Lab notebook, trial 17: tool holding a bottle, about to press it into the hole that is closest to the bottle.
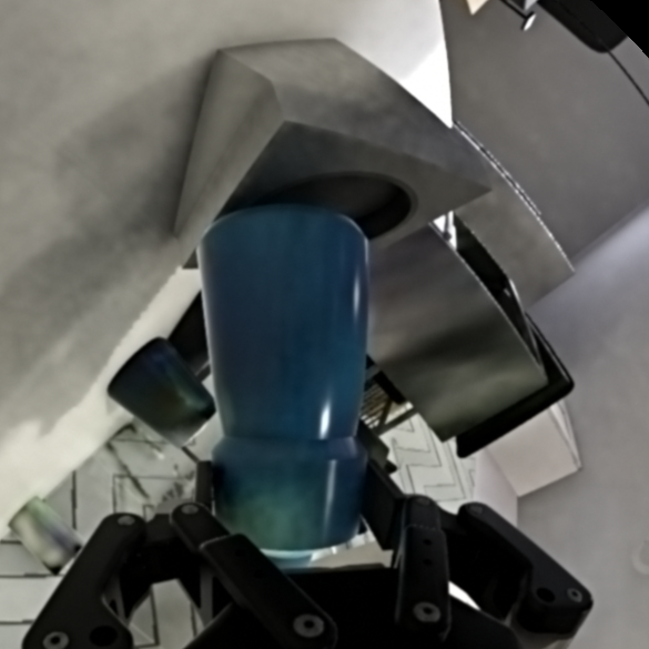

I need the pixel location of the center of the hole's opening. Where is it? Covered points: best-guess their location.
[329, 219]
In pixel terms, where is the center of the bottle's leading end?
[282, 239]
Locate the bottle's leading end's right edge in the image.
[362, 235]
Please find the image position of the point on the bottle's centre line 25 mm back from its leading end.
[285, 294]
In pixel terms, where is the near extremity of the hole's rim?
[324, 177]
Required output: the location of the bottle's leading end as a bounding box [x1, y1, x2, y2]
[202, 203, 362, 264]
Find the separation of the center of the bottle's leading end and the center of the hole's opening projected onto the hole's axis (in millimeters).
6.5
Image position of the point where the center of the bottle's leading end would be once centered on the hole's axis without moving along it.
[333, 232]
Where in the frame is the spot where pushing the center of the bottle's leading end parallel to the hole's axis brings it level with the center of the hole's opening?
[279, 226]
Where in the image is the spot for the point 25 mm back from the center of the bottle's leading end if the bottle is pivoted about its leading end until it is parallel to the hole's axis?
[293, 293]
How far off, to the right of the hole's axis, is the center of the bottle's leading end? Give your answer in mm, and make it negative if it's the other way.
-21.9
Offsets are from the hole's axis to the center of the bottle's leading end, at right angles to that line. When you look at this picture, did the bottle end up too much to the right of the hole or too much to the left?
left
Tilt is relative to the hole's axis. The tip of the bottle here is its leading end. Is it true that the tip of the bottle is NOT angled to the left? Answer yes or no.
yes
